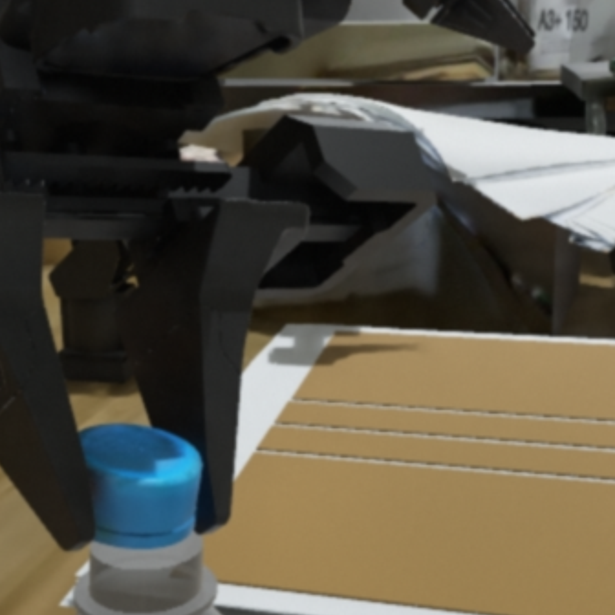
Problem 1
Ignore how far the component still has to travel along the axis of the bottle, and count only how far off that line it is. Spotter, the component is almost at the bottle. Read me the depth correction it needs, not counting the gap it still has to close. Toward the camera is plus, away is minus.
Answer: +1.7 mm
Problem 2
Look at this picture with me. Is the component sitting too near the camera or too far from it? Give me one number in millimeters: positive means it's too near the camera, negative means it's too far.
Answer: -1.7 mm
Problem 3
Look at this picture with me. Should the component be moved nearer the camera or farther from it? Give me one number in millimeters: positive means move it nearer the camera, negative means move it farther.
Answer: +1.7 mm
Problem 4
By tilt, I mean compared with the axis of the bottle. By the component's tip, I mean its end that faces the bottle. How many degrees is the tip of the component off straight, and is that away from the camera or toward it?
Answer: 3°, away from the camera
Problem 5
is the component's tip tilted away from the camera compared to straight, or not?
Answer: yes
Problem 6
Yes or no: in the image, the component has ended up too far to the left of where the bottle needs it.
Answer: Yes
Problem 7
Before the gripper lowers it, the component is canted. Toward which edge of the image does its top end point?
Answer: Right
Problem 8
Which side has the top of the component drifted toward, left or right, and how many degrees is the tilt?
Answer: Right, 10°
